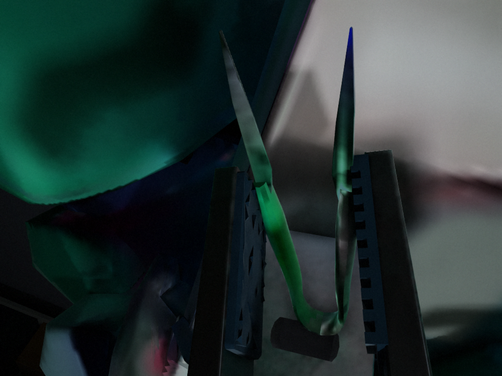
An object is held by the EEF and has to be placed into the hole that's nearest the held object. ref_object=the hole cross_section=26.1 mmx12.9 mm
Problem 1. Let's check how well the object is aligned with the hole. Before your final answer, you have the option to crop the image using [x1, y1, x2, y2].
[200, 146, 430, 376]
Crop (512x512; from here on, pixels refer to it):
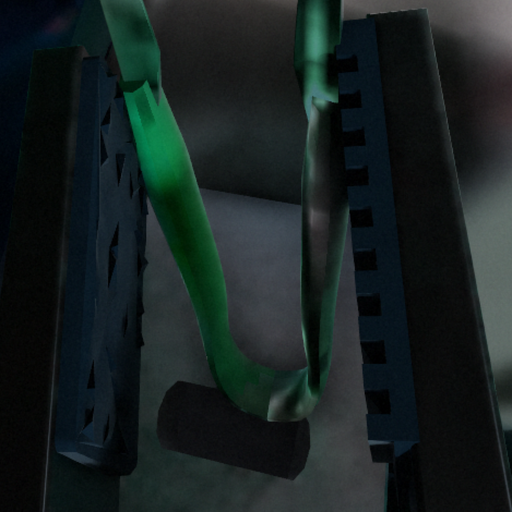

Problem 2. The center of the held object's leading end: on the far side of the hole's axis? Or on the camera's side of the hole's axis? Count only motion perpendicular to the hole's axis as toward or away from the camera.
Far side

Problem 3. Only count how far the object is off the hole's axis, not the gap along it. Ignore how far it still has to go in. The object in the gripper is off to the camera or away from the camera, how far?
Away from the camera, 5.6 mm.

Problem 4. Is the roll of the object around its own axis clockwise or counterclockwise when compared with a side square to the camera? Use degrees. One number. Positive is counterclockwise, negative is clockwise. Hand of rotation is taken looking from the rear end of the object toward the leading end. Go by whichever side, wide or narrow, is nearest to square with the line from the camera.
-17

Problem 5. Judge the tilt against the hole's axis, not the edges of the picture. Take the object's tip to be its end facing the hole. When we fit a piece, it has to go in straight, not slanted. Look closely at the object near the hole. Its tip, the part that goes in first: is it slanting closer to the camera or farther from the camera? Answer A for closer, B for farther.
B

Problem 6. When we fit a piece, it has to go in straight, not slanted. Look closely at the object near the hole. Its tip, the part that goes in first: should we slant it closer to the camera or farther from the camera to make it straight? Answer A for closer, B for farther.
A

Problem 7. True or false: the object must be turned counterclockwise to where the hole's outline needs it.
True

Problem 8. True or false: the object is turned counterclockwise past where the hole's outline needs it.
False

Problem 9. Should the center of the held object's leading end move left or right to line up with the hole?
Left

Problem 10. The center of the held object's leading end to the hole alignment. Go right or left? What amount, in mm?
Left, 6.2 mm

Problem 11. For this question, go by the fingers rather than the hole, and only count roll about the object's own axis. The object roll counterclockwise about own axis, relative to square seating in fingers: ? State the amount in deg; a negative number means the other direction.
-9

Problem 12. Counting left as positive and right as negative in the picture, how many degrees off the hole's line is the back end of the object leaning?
8°

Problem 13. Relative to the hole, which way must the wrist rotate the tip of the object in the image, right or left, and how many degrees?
Left, 8 degrees
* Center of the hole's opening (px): (232, 427)
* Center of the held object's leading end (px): (274, 399)
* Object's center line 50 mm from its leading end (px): (248, 220)
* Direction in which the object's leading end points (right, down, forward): [0.19, 0.72, 0.67]
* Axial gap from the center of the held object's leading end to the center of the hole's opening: 1.9 mm
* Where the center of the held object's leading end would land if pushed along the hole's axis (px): (273, 404)
